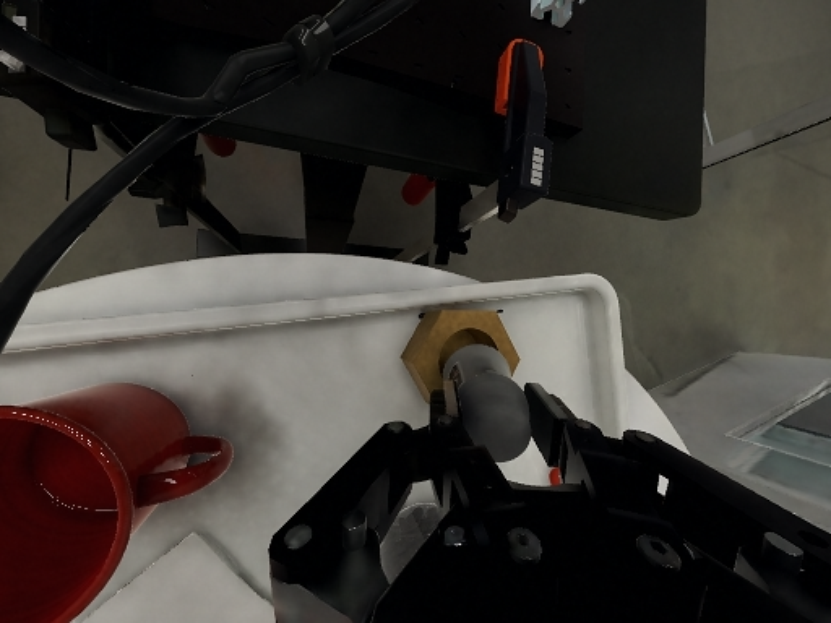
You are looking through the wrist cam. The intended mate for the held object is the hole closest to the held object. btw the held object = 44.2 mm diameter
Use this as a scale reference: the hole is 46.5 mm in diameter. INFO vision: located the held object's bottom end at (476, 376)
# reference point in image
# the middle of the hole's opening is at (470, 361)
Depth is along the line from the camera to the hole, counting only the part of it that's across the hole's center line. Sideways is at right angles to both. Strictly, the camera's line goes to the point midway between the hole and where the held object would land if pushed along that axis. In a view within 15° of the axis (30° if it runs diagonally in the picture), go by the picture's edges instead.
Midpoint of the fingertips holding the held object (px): (488, 399)
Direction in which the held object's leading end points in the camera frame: [0.04, -0.17, 0.98]
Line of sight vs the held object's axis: 23.2 degrees
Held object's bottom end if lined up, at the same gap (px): (476, 363)
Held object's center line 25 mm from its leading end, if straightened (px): (496, 384)
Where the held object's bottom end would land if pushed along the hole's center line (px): (469, 373)
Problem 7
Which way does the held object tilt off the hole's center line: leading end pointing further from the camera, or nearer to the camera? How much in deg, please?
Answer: 14.4 degrees further
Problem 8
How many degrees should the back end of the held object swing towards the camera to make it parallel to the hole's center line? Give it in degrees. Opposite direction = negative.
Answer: -14.4
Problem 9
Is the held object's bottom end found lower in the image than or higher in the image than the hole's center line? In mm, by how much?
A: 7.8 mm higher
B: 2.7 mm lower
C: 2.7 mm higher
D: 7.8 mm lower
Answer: D
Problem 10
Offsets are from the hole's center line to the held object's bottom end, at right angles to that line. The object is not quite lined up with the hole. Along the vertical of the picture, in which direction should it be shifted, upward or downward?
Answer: Upward
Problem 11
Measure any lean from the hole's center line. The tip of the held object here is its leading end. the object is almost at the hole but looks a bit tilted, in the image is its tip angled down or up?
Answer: its tip is angled up.
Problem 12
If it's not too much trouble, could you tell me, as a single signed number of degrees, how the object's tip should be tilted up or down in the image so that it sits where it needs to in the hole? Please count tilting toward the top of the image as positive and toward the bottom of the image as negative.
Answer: -16.7°
